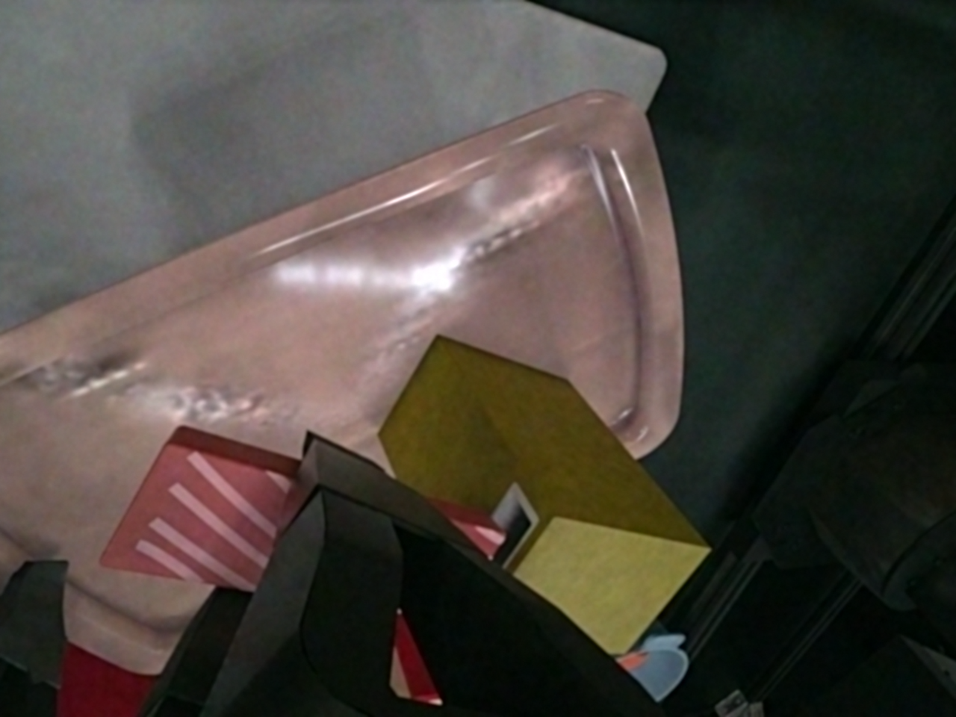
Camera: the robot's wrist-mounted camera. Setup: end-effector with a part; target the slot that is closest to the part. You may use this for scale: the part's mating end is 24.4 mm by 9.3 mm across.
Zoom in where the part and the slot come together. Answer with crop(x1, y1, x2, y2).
crop(30, 137, 610, 717)
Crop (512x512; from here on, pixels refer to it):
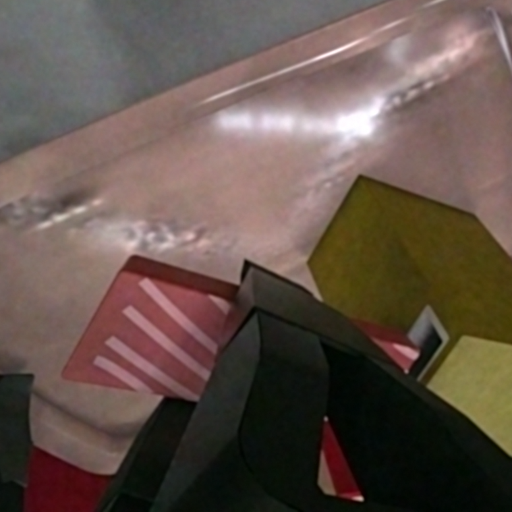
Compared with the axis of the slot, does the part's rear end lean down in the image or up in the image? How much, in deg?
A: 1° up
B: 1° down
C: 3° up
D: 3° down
C
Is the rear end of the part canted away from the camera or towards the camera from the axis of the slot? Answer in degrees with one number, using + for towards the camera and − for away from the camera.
8
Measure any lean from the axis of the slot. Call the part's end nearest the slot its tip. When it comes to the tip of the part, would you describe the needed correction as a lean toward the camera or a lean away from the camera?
Toward
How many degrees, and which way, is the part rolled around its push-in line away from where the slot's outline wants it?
9° counterclockwise.
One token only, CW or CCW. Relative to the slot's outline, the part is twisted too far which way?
CCW
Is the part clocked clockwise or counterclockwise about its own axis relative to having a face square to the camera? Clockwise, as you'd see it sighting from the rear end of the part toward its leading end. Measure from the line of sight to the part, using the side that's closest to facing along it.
Clockwise
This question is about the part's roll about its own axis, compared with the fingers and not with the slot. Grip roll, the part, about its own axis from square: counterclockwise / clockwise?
Counterclockwise
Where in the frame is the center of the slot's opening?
[408, 363]
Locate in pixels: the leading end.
[389, 378]
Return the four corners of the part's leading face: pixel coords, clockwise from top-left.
[405, 330], [422, 350], [373, 427], [358, 405]
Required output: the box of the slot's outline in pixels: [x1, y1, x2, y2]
[376, 311, 443, 415]
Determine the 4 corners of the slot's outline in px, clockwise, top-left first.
[425, 311], [443, 341], [391, 415], [376, 382]
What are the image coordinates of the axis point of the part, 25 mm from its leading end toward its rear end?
[315, 362]
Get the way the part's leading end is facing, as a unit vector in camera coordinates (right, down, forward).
[0.69, 0.33, 0.64]
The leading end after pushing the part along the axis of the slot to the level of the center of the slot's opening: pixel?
[406, 381]
